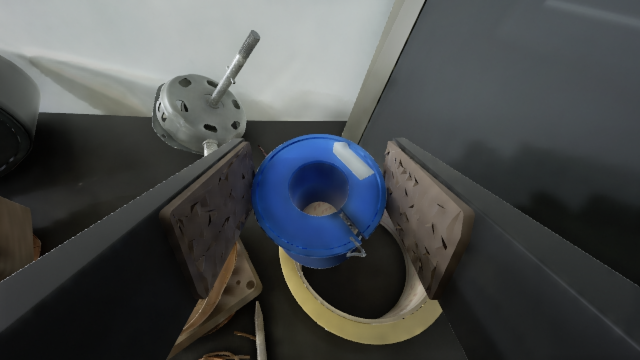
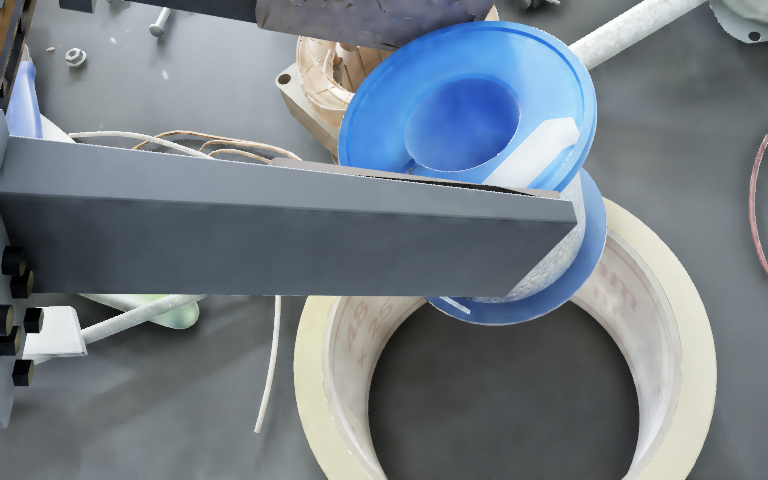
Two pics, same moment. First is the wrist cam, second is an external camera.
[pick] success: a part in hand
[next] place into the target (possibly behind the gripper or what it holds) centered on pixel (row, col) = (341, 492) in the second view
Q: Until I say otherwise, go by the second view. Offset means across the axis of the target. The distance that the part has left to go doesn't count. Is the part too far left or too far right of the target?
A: right
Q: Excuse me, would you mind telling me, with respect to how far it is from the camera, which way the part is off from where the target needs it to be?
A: Too far from the camera
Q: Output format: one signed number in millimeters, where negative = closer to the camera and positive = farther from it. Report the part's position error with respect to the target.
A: 25.5
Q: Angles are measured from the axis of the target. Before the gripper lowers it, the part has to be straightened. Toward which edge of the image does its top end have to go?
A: Right
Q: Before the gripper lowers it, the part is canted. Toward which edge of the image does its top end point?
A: Left
